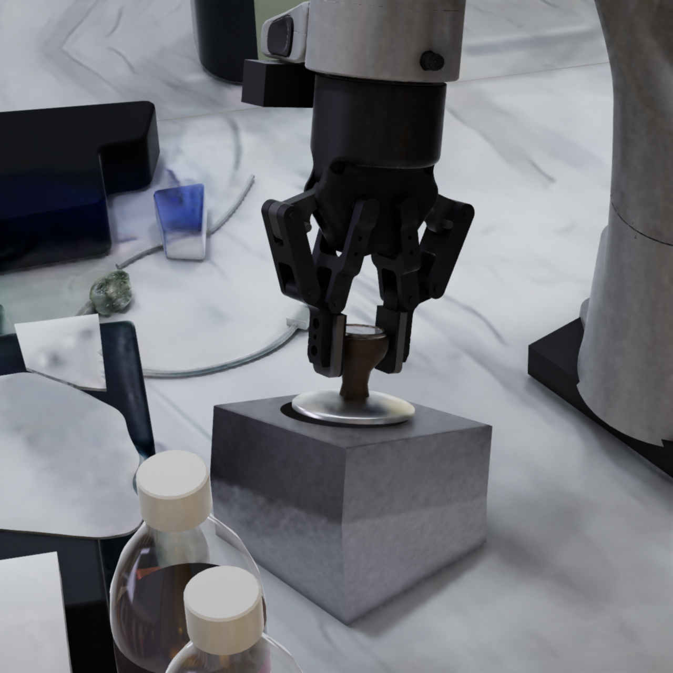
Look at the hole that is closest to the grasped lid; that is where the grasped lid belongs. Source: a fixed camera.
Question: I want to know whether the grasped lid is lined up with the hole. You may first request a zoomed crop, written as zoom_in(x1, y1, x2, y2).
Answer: zoom_in(160, 190, 450, 480)
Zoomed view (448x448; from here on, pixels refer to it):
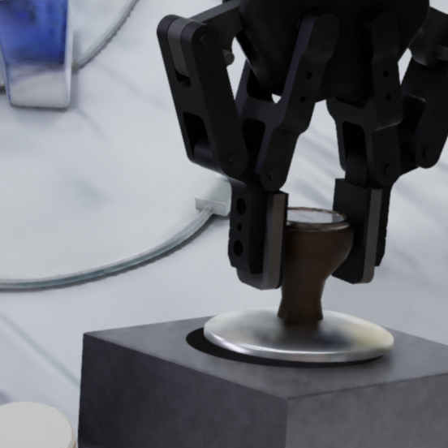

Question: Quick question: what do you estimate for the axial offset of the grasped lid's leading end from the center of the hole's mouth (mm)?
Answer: 2.8

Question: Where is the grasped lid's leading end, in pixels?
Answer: [298, 338]

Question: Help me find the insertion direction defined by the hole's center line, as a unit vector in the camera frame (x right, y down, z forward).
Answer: [-0.06, 0.98, 0.19]

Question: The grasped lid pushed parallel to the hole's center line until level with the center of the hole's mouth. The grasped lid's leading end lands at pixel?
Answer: [298, 345]

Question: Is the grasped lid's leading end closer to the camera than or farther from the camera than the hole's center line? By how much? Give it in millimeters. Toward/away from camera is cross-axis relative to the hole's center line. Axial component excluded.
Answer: 1.2 mm closer

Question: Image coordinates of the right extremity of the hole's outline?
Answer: [385, 351]

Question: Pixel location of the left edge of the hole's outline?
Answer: [185, 337]

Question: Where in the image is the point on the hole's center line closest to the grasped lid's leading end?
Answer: [285, 337]

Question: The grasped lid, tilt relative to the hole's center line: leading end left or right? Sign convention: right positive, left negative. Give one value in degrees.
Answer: 0

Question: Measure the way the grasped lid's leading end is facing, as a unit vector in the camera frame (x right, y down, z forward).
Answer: [-0.07, 0.98, 0.20]

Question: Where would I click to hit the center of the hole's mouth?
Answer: [285, 344]
